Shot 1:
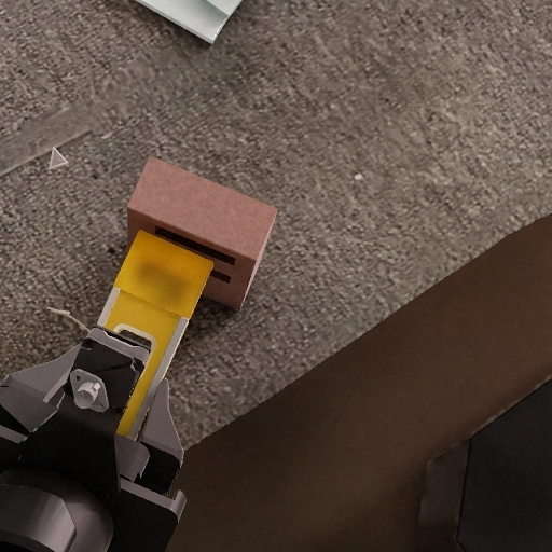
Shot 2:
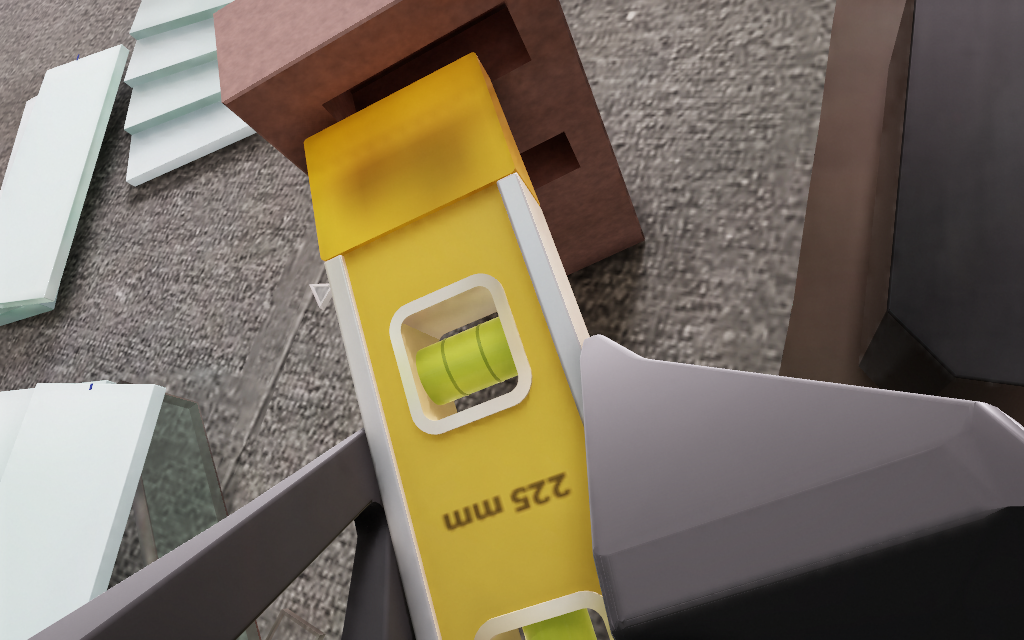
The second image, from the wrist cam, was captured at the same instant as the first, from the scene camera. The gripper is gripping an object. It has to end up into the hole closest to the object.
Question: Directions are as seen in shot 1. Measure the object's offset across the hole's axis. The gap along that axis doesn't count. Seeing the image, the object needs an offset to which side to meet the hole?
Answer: The right
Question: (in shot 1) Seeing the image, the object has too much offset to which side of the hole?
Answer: The left
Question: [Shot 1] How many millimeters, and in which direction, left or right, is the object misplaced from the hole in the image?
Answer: 7.8 mm, left
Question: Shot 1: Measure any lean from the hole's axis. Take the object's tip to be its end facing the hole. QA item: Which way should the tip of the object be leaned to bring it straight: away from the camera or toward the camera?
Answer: The tip should be leaned 9° away from the camera.
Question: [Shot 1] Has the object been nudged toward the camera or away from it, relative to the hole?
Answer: Toward it
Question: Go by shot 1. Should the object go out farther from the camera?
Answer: Yes
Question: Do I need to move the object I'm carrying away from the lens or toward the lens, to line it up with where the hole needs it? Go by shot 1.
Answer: I need to move it away from the lens.
